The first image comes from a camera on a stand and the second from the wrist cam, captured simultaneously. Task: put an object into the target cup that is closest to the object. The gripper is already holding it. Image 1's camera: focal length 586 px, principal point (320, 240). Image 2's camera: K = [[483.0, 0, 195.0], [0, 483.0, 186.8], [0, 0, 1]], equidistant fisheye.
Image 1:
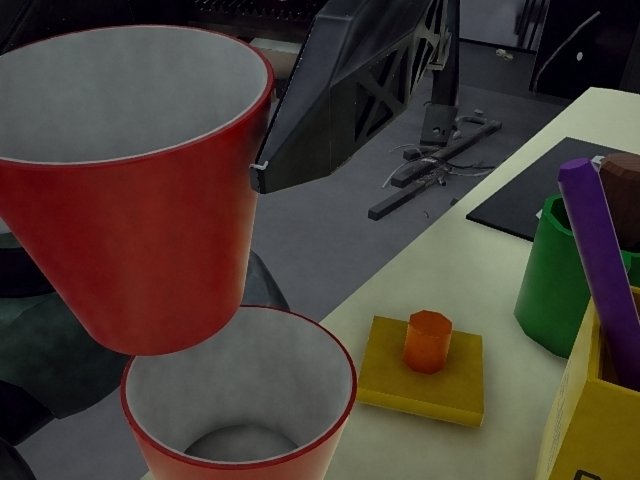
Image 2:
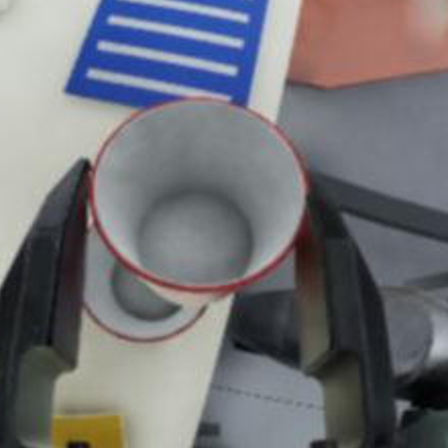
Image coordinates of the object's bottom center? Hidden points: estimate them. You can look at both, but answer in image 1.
(164, 294)

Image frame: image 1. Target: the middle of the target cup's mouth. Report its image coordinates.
(241, 372)

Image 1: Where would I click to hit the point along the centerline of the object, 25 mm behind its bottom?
(142, 202)

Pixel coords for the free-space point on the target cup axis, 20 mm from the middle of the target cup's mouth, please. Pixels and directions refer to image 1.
(241, 302)

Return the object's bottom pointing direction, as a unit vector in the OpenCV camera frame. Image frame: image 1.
[0.00, 0.77, 0.64]

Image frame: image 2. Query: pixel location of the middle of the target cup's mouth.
(144, 269)

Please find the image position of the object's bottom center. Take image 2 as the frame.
(193, 256)

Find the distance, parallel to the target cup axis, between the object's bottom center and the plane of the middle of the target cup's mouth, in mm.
18.5 mm

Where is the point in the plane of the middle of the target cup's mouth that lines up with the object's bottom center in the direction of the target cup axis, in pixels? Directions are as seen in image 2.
(192, 264)

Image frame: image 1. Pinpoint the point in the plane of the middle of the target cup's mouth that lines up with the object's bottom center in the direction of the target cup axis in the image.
(169, 358)

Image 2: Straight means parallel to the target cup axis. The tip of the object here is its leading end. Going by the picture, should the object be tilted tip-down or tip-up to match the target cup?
tip-up

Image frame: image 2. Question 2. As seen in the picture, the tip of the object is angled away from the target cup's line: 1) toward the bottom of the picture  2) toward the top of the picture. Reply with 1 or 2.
1

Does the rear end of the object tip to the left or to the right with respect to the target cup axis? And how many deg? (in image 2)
0°

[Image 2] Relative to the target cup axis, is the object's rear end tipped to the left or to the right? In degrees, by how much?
0°

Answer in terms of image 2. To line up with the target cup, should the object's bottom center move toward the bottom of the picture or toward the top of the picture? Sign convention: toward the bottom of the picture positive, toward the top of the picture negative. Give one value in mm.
2.2

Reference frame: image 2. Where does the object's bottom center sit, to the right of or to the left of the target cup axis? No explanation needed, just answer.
Right

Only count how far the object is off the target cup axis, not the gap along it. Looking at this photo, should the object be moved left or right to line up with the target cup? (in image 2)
It should be moved left.

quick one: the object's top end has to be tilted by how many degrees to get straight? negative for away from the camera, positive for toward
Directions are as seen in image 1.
-9°
